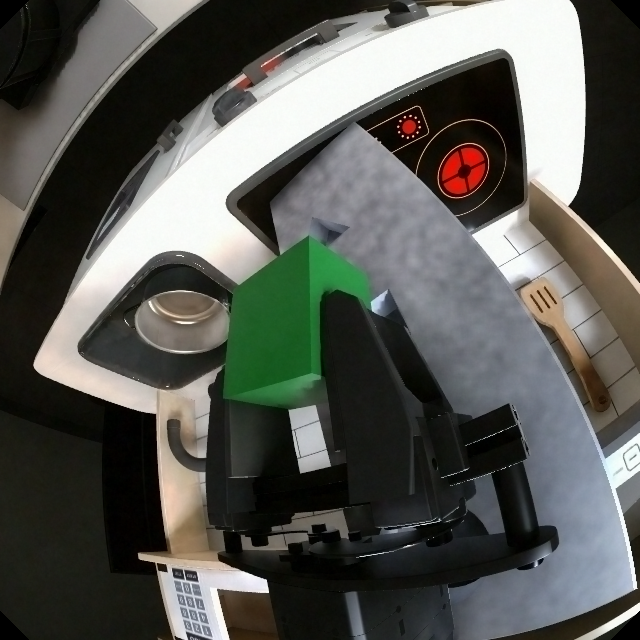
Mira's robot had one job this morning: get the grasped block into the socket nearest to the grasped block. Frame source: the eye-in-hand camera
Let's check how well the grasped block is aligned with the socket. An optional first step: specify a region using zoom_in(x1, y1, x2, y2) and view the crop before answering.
zoom_in(190, 220, 540, 570)
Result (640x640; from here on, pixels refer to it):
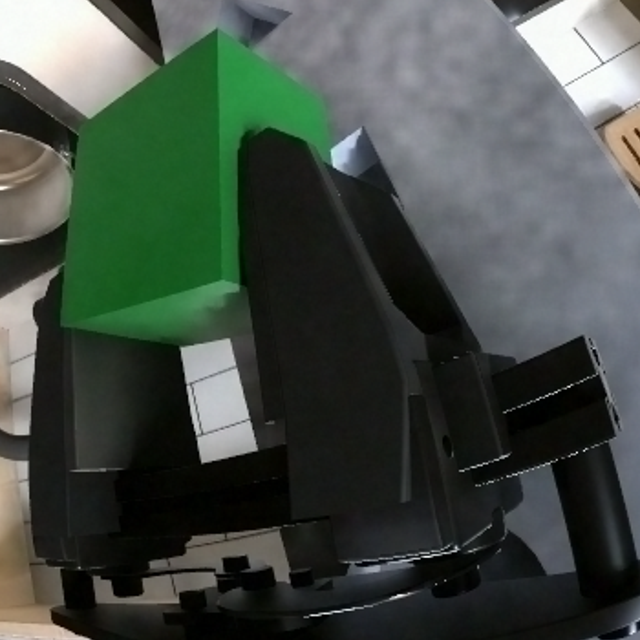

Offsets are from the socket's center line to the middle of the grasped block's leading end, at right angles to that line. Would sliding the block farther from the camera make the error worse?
No

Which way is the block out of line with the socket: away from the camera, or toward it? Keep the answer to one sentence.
It is out of line toward the camera.

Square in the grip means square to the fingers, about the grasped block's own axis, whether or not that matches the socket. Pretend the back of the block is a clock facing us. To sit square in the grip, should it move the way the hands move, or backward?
It should move backward, 10.0°.

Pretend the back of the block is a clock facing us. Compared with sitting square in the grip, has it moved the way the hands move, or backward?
It has moved the way the hands move, 10.0°.

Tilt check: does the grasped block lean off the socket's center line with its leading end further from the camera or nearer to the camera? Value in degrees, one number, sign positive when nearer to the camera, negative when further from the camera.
1.4

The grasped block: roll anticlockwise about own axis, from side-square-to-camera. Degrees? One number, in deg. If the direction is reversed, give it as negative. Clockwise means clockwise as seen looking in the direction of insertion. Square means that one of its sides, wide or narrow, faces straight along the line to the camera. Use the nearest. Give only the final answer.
31.4

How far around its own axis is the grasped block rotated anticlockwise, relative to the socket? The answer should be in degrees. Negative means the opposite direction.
-14.8
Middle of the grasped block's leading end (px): (251, 229)
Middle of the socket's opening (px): (321, 254)
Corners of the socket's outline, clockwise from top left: (230, 222), (363, 125), (443, 296), (274, 383)
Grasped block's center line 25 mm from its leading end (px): (140, 187)
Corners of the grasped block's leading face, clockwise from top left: (184, 172), (323, 101), (349, 312), (183, 347)
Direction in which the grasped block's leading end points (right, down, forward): [0.68, 0.31, 0.66]
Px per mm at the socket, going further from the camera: 3.7
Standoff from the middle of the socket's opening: 25.6 mm
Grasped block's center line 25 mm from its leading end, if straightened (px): (142, 188)
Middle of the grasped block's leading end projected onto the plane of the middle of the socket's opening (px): (329, 258)
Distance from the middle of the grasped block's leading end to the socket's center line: 2.3 mm
